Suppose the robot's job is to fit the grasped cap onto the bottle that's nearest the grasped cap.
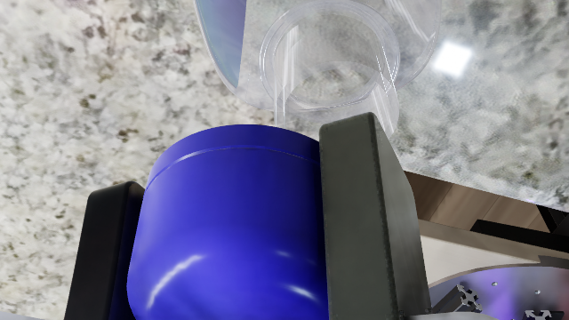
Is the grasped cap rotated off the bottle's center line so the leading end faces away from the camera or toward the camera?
Toward
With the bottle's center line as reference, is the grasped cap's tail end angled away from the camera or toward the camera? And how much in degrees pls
8 degrees away
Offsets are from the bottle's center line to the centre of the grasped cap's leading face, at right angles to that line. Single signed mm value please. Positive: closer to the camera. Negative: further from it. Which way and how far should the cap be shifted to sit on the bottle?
-10.7
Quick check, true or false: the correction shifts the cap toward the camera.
False
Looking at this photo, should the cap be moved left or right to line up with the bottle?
It should be moved right.
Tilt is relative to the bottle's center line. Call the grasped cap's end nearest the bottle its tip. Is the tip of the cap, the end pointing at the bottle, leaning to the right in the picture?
Yes
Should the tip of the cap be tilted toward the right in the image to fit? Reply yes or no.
no
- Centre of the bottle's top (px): [336, 116]
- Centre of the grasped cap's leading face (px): [254, 199]
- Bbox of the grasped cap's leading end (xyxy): [147, 122, 360, 259]
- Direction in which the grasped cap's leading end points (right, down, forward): [0.03, -0.73, 0.69]
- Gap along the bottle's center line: 35.8 mm
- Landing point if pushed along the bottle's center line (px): [260, 73]
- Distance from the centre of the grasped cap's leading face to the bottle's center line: 18.0 mm
